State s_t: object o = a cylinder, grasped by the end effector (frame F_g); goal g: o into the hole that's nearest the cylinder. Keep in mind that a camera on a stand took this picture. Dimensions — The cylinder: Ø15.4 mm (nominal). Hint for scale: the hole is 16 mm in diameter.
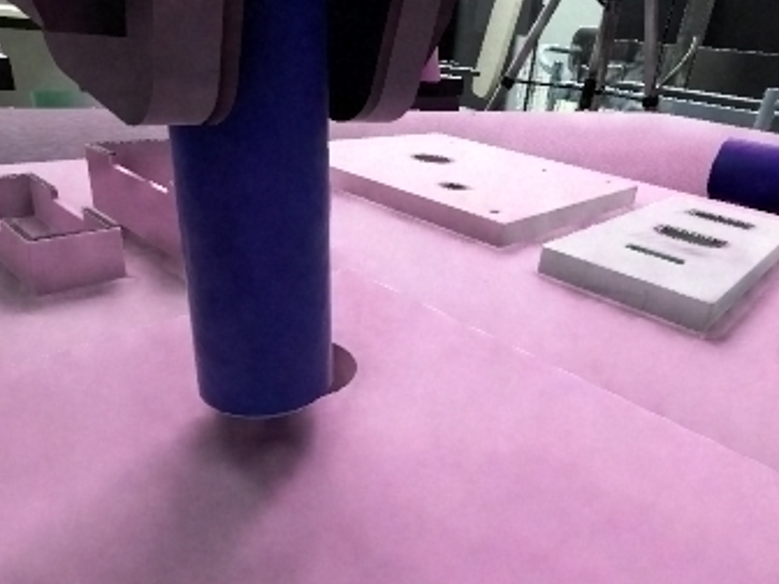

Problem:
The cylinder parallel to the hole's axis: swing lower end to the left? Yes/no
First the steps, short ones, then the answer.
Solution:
Lower end at (267, 386)
30 mm back along its center line: (250, 125)
If it were straight, that would be at (264, 129)
The difference has a component of 14.2 px to the left
At about 10.54 px/mm, that's 14.2 / 10.54 = 1.3 mm
Its back end leans asin(1.3 / 30) = 2° that way, so its lower end points to the right
So: yes

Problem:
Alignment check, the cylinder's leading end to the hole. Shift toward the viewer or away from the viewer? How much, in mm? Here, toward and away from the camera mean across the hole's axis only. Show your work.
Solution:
Lower end at (267, 386), hole at (299, 365)
Gap along the axis ≈ 4.1 mm
Pushed straight in, it lands at (267, 413)
Its miss has a component of 47.4 px toward the viewer
Scale that way ≈ 4.3 px/mm
Offset = 47.4 / 4.3 = 11.0 mm
So: 11.0 mm away

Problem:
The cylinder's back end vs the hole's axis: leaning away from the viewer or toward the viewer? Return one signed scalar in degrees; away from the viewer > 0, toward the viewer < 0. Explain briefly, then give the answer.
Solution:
If it were straight, the cylinder would be seen about 56° from end-on
It's seen about 60° from end-on
Its back end leans 60 - 56 = 4° away from the viewer, so its lower end points toward the viewer
So: 4
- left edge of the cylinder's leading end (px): (199, 390)
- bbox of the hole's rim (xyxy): [239, 336, 355, 398]
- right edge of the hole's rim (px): (356, 363)
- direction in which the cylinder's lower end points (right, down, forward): [-0.05, 0.93, 0.37]
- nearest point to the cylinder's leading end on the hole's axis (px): (299, 340)
